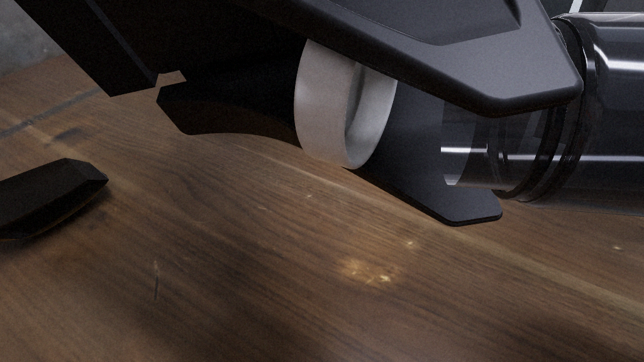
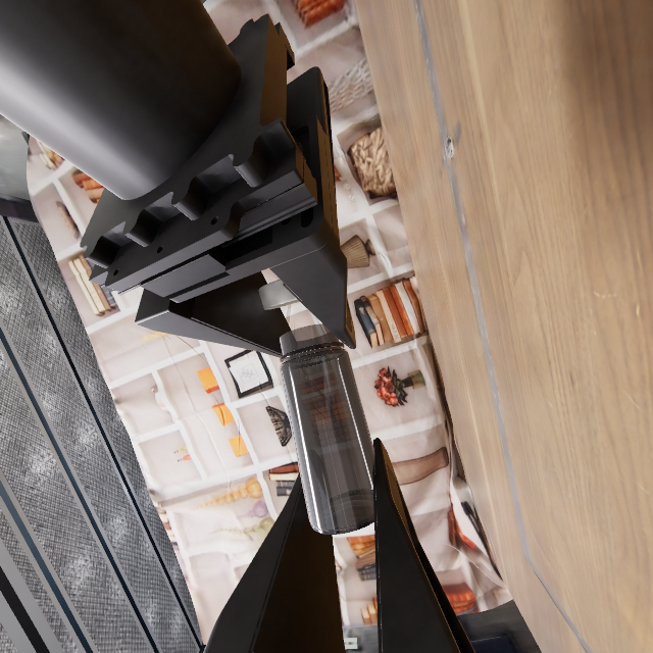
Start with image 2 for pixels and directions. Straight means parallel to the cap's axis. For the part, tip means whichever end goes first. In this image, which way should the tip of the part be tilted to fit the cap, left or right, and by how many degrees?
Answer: Left, 3 degrees

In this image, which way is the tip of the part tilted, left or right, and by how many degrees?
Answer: Right, 3 degrees

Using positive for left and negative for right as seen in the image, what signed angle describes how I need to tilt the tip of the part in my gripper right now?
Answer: 3°

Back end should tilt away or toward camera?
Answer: away

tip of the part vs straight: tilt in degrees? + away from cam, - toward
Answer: +18°
